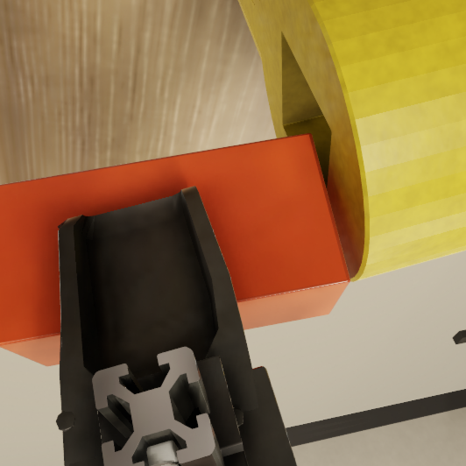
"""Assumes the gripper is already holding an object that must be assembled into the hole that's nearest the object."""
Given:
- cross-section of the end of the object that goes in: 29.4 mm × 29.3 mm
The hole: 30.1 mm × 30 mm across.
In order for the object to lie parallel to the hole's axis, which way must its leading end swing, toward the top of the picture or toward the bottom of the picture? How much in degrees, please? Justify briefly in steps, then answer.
Leading end at (321, 228)
50 mm back along its center line: (73, 272)
If it were straight, that would be at (75, 294)
The difference has a component of 21.0 px toward the top of the picture
At about 5.16 px/mm, that's 21.0 / 5.16 = 4.1 mm
Its back end leans asin(4.1 / 50) = 5° that way, so its leading end points toward the bottom of the picture
Final answer: 5 degrees up

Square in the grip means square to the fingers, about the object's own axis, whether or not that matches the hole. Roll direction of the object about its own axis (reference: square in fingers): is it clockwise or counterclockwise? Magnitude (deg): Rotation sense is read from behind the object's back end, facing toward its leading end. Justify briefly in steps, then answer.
Across its leading end, its midline runs from (305, 163) to (340, 300)
Square in the fingers, that would run from (304, 168) to (341, 296)
So it's rolled about 9° clockwise
Final answer: 9 degrees clockwise

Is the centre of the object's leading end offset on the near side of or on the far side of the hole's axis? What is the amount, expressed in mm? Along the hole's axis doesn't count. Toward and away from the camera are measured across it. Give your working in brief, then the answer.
Leading end at (321, 228), hole at (303, 127)
Gap along the axis ≈ 3.5 mm
Pushed straight in, it lands at (338, 224)
Its miss has a component of 9.0 px to the near side
Scale that way ≈ 1.14 px/mm
Offset = 9.0 / 1.14 = 7.9 mm
Final answer: 7.9 mm to the near side

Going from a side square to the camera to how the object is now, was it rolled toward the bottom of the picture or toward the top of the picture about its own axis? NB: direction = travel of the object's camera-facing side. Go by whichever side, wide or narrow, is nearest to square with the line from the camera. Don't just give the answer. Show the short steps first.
Across its leading end, its midline runs from (305, 163) to (340, 300)
Square to the camera, that would run from (307, 157) to (336, 301)
So it's rolled about 18° toward the top of the picture
Final answer: Up

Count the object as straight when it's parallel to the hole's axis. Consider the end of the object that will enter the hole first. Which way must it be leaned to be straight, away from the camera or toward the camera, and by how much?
Away from the camera, 2°

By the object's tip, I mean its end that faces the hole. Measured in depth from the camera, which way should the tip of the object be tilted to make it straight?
Away from the camera

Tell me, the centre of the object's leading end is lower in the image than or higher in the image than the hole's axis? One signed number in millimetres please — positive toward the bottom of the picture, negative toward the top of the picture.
21.1

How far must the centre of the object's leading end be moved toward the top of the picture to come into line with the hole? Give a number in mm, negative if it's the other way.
21.1

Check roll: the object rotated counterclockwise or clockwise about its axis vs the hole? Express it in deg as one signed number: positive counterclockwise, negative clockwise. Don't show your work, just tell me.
-14

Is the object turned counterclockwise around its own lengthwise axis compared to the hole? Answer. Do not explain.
No

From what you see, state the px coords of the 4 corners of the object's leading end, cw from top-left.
(311, 130), (351, 281), (330, 315), (299, 190)

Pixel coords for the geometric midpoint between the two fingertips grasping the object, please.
(144, 248)

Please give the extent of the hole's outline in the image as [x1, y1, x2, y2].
[281, 29, 331, 221]

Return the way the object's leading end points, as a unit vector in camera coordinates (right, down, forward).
[0.98, -0.17, 0.05]

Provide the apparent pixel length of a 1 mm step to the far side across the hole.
1.1
